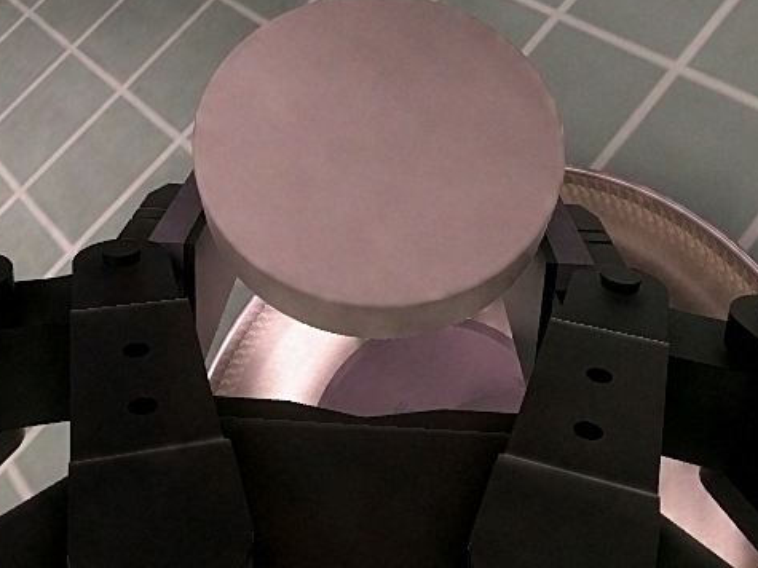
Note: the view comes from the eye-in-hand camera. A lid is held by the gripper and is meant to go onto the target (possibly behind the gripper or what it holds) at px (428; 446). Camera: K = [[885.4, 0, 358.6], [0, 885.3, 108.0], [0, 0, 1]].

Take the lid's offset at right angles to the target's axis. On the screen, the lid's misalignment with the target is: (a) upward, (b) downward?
(a) upward

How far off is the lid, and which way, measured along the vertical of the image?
30.4 mm toward the top

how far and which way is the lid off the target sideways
5.6 mm right

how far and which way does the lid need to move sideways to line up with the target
5.6 mm left

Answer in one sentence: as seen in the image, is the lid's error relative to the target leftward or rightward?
Its error is rightward.

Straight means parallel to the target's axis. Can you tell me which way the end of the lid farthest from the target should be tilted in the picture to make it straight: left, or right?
Left
